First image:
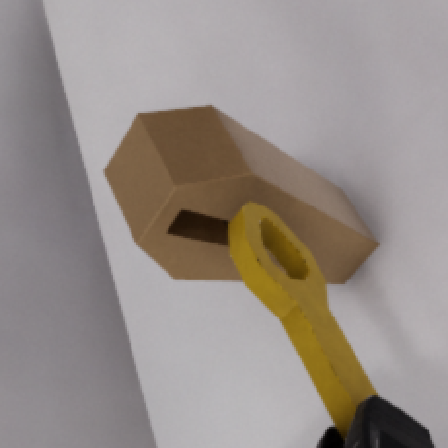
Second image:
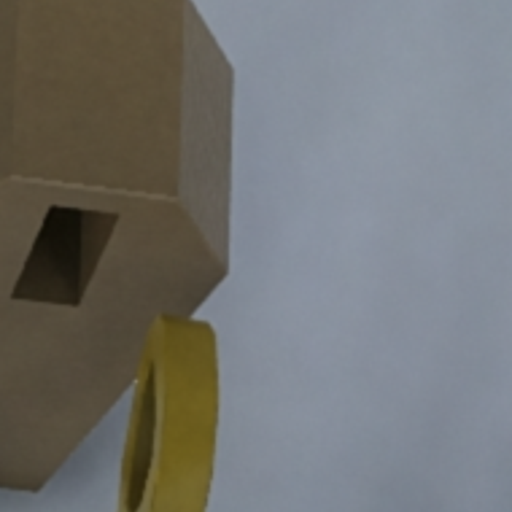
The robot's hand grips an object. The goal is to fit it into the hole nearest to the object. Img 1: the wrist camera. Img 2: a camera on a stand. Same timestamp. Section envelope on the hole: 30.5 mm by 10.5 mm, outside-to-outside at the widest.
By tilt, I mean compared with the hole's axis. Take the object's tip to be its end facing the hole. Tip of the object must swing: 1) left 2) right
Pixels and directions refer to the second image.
1
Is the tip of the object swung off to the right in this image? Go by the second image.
Yes.
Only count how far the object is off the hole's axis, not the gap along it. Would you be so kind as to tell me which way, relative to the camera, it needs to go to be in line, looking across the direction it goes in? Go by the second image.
Toward the camera
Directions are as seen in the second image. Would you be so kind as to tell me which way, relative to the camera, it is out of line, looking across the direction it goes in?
Away from the camera
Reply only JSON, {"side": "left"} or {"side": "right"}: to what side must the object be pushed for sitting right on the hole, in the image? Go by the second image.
{"side": "left"}
